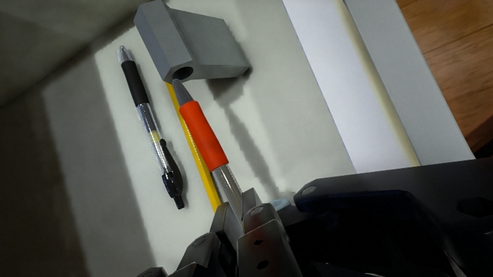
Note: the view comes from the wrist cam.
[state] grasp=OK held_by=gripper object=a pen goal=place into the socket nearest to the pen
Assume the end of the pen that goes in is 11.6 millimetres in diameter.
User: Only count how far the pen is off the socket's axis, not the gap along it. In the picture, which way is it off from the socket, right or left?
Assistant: left

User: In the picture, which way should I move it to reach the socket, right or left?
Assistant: right

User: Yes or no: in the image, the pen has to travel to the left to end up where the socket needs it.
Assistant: No

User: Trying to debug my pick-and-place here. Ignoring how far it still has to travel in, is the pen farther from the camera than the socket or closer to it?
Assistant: Farther
